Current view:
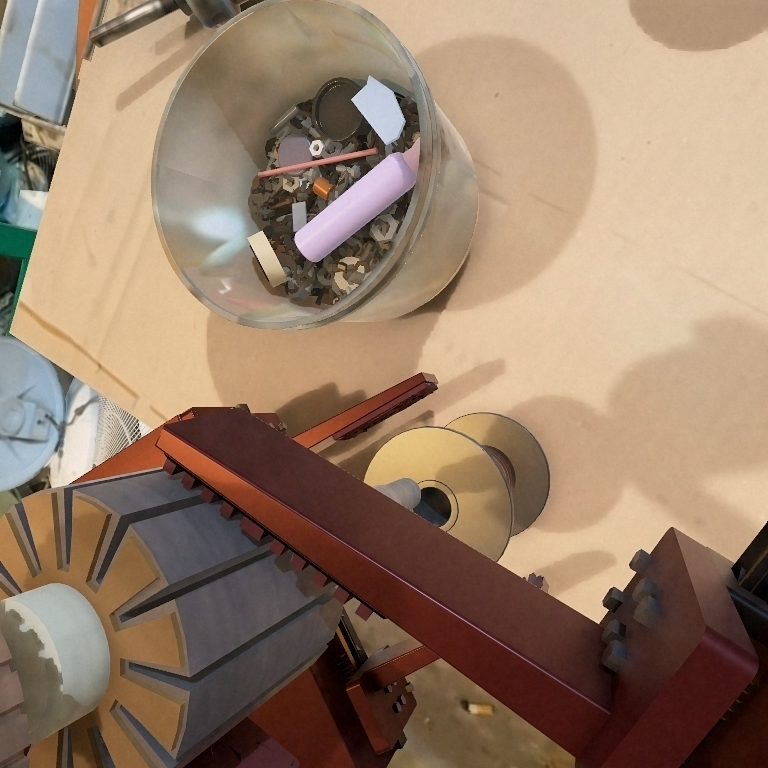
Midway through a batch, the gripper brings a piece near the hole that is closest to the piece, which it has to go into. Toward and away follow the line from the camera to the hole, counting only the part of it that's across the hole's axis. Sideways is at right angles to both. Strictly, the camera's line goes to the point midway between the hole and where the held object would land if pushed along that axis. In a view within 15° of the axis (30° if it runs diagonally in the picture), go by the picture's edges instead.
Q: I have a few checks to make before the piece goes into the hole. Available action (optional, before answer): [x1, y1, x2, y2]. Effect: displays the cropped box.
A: [350, 430, 490, 570]
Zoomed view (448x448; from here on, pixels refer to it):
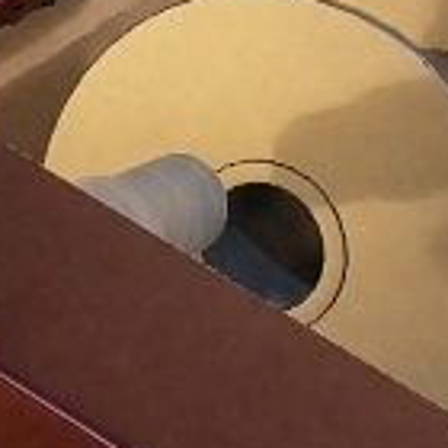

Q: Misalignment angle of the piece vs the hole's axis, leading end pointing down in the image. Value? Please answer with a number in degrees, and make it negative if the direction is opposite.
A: 1

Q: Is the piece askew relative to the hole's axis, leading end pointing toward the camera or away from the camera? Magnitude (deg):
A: 0 deg

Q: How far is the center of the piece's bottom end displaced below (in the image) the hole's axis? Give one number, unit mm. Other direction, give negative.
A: -7.9

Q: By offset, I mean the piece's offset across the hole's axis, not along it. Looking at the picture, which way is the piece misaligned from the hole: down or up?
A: Up

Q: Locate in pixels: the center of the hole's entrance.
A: (261, 248)

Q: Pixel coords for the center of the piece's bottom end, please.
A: (185, 201)

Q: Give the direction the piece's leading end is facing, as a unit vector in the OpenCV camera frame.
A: [0.44, -0.03, 0.90]

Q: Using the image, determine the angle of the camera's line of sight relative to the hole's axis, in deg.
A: 25 deg

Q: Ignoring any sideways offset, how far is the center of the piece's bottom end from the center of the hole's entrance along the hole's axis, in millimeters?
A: 16.1 mm

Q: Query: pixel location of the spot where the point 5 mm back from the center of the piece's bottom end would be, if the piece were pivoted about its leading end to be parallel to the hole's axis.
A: (164, 211)

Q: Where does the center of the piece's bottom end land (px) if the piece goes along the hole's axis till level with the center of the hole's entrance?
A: (245, 171)
